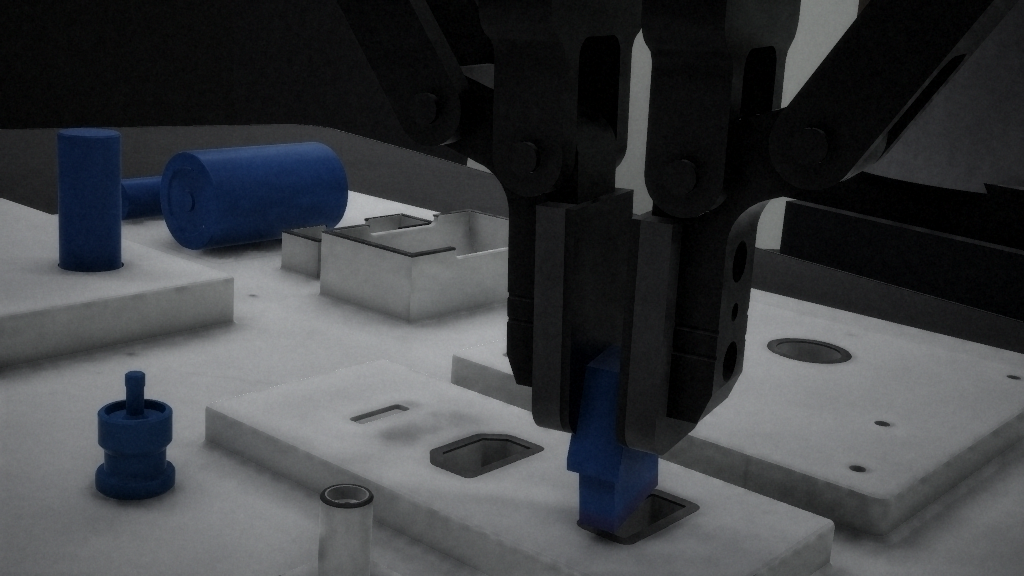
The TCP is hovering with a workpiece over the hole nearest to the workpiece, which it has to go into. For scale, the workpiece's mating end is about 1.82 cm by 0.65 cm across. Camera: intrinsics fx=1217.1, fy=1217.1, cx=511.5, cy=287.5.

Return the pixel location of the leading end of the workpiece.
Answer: (619,503)
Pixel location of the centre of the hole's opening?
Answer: (639,514)
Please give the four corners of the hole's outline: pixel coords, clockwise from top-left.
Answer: (588,523), (652,492), (687,506), (624,538)
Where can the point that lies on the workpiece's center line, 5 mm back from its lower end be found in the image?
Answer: (620,477)
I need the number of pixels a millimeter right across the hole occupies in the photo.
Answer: 5.8
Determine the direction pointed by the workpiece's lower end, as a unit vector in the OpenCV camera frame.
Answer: [0.02, 0.94, 0.34]
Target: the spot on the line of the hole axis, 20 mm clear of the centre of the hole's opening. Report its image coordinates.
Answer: (650,406)
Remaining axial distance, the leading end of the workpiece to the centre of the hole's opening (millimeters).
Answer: 3.7 mm
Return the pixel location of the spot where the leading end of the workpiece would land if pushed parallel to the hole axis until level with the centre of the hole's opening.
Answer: (617,523)
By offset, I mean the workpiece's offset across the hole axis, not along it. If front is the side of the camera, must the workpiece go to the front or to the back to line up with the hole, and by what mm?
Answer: To the back, 4.6 mm.
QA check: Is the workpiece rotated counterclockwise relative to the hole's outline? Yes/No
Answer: Yes
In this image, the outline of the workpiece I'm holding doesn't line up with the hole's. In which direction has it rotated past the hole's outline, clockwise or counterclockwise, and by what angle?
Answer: Counterclockwise, 11°.
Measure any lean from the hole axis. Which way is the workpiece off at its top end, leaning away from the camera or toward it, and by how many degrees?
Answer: Toward the camera, 6°
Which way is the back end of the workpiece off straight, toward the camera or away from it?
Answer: Toward the camera, by 6°.
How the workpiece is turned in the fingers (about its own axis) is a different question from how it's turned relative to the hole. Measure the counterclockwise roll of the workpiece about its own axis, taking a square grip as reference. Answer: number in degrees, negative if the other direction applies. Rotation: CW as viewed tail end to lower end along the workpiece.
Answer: 0
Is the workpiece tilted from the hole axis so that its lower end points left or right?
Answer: right
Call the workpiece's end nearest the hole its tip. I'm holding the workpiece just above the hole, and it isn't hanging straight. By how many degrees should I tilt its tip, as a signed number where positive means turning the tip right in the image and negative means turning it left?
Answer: -4°
